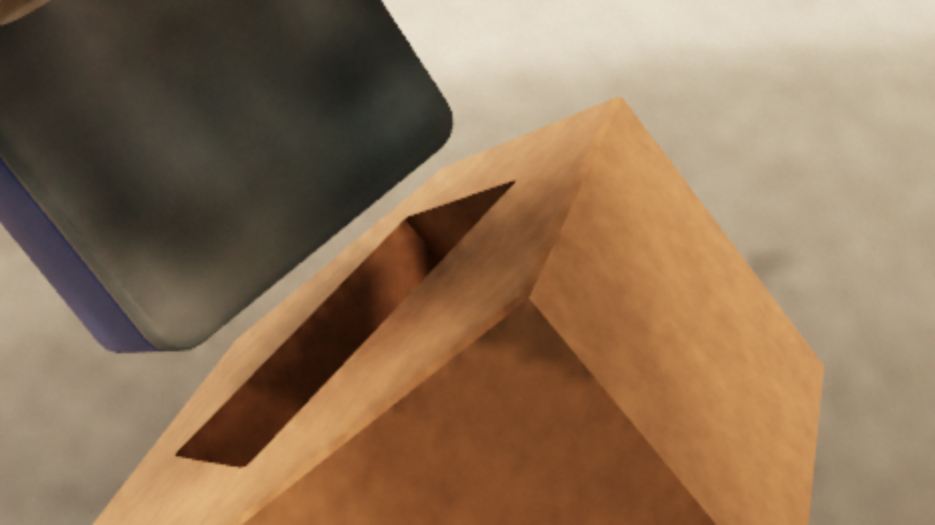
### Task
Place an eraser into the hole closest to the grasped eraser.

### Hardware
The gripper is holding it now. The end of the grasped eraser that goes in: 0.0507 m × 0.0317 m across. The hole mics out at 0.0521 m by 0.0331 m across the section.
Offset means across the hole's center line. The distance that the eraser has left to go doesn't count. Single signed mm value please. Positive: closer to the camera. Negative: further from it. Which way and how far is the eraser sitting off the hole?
-3.4
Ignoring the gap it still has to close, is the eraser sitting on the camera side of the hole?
No
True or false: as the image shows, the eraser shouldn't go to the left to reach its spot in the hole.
False
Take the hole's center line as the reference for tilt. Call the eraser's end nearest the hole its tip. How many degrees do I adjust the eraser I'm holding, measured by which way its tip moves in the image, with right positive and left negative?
6°
